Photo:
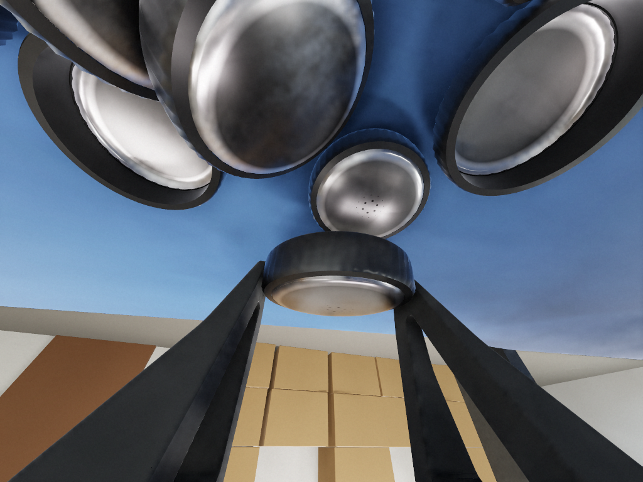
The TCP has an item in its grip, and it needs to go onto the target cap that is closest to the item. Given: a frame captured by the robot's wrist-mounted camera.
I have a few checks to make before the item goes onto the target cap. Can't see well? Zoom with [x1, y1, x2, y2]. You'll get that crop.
[210, 60, 470, 320]
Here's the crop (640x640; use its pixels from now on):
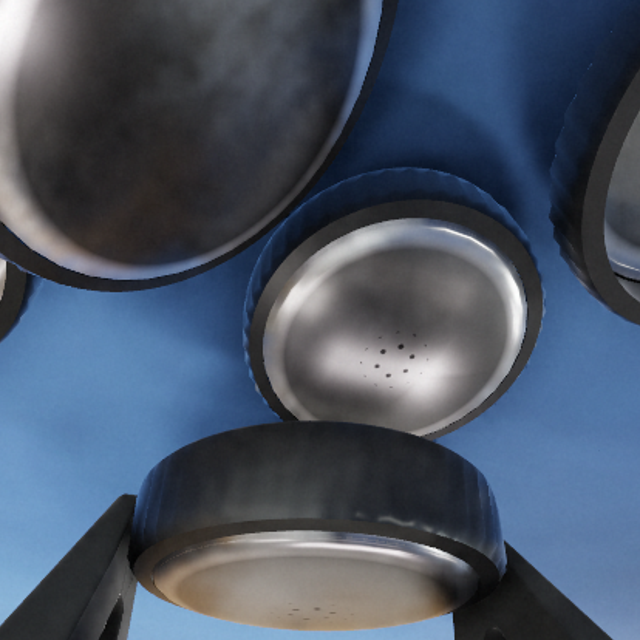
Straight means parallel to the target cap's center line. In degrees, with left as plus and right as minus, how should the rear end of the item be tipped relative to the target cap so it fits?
-5°
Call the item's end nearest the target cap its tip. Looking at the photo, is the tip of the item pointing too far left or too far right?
It's pointing too far right.
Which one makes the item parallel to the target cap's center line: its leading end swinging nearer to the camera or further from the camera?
further
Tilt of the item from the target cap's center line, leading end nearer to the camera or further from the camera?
nearer
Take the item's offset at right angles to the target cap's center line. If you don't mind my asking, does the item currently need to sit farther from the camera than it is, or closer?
closer
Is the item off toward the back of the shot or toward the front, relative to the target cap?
Toward the back
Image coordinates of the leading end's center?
[311, 514]
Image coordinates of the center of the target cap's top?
[394, 361]
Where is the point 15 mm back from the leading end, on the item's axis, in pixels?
[311, 604]
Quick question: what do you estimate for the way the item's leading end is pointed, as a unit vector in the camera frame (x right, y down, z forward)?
[0.04, -0.85, 0.53]
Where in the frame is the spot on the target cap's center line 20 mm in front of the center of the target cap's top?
[416, 434]
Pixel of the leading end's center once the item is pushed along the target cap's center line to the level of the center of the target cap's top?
[305, 417]
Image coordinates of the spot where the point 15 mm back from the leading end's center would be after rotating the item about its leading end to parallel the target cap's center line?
[316, 595]
